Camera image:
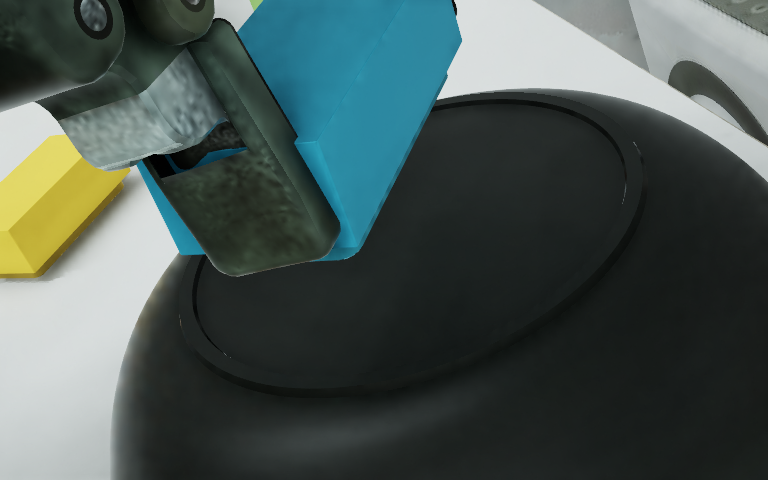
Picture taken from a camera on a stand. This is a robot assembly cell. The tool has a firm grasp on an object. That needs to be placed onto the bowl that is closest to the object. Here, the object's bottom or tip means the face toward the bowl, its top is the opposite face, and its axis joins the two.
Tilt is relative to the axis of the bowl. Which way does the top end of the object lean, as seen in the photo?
Right

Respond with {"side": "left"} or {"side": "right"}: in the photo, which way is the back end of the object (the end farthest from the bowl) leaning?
{"side": "right"}

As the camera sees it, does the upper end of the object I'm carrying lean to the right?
Yes

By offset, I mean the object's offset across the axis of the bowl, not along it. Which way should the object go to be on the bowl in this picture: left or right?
right

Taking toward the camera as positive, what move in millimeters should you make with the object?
-9 mm

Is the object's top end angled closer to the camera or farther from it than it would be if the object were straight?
It's angled closer to the camera.

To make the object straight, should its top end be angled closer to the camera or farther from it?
It should be angled farther from the camera.

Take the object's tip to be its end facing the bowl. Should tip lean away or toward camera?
toward
